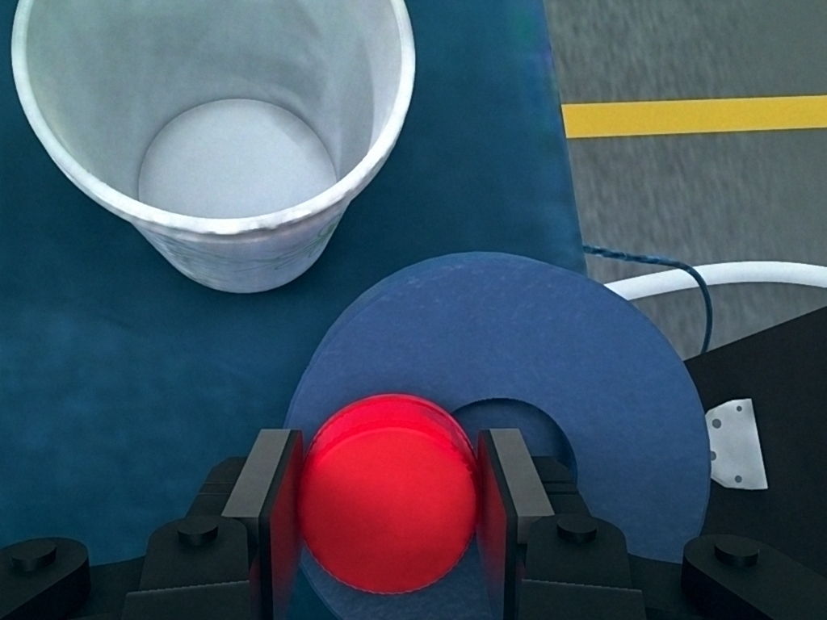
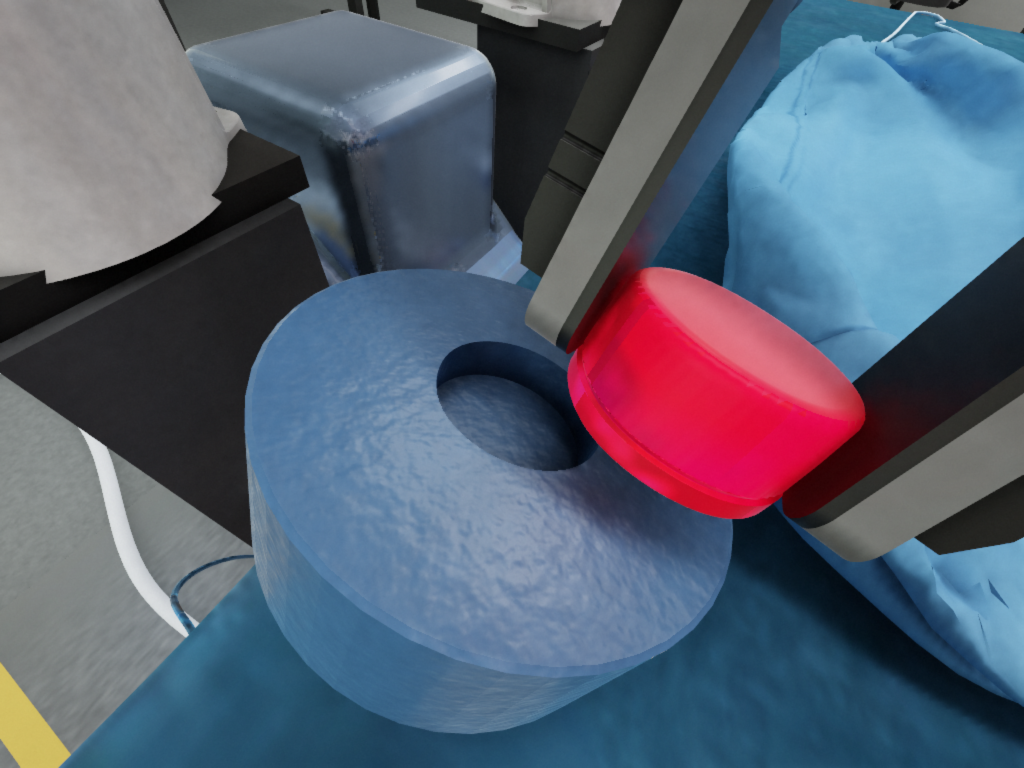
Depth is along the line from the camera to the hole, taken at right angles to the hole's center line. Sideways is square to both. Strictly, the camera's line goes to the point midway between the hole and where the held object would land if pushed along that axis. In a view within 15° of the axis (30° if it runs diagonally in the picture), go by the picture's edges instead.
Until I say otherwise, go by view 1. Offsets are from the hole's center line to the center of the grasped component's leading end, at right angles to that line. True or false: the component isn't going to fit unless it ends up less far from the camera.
False
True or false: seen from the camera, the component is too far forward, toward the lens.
True
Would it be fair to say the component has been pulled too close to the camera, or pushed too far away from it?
pulled
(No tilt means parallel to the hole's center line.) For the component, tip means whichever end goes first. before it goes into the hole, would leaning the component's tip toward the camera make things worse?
yes
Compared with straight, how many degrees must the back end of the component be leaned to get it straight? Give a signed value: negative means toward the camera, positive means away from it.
-3°
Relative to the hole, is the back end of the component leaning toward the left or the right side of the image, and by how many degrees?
Toward the left side, 2 degrees
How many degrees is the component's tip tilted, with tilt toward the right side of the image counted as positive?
2°
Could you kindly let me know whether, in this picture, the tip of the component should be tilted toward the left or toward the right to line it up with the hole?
The tip should be tilted toward the left.
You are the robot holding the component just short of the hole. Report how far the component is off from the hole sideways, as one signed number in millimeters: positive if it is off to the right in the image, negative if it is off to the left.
-19.7 mm
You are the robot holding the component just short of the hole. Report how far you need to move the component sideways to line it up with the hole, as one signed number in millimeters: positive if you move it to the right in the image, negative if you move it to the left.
+19.7 mm
